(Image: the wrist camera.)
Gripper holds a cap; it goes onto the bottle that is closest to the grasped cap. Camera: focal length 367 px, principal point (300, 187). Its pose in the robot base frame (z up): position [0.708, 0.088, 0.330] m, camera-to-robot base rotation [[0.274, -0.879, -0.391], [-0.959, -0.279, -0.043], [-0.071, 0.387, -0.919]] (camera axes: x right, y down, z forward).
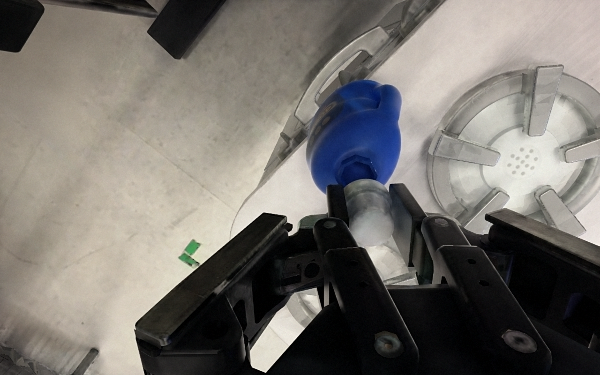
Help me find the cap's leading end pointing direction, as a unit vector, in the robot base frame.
[0.06, 0.09, -0.99]
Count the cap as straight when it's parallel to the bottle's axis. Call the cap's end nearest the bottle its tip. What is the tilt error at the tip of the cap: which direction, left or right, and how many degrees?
Left, 2.8°
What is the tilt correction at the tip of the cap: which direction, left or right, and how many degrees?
Right, 2.8°
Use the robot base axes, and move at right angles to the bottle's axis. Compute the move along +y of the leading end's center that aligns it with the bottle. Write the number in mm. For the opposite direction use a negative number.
+5
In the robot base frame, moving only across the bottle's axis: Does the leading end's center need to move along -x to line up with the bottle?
No
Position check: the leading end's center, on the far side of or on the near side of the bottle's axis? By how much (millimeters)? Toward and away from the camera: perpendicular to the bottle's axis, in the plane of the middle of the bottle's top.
8 mm to the far side
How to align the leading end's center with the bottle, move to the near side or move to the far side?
Near side
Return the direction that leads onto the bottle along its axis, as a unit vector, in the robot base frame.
[0.00, 0.00, -1.00]
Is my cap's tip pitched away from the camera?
No.
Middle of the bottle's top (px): (357, 177)
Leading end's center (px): (363, 201)
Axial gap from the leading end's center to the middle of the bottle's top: 10 mm
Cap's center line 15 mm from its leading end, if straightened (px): (366, 215)
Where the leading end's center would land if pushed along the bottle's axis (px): (361, 192)
